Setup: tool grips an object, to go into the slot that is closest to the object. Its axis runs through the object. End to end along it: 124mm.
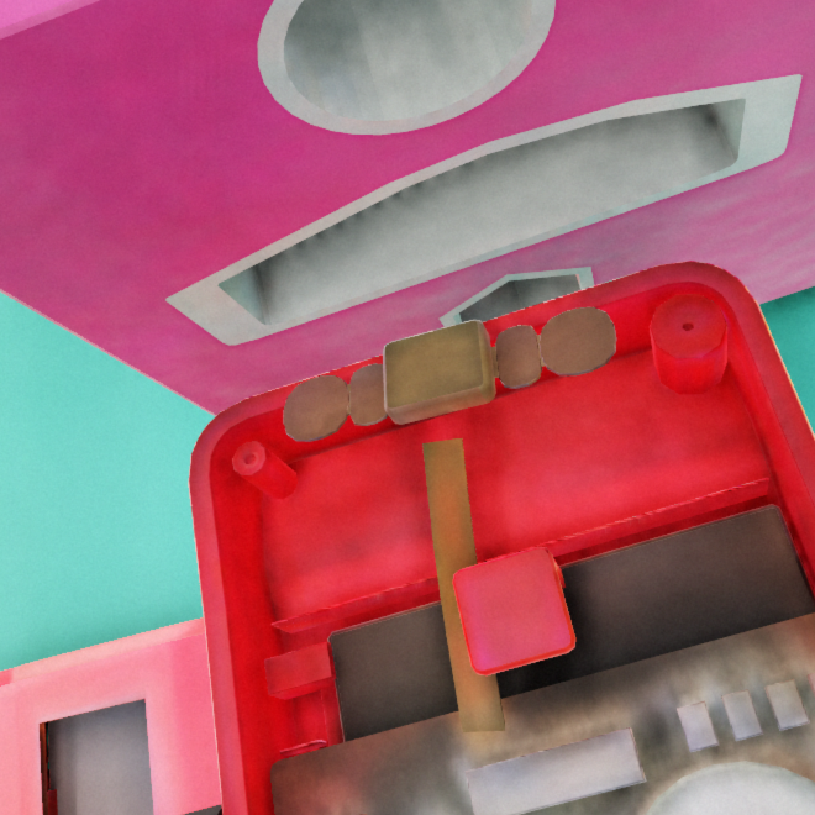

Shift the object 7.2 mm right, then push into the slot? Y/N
No. Swing the object's back end 7 degrees to the far side, pivoting on its leading end. Then make that move, and guide it straight in.
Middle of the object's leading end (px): (456, 349)
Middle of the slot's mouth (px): (480, 210)
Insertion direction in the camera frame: [-0.26, -0.90, 0.36]
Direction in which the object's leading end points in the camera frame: [-0.22, -0.86, 0.47]
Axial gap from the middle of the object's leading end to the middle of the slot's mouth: 15.8 mm
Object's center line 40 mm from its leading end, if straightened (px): (565, 721)
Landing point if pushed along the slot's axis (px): (421, 228)
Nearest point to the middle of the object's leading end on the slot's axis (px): (518, 330)
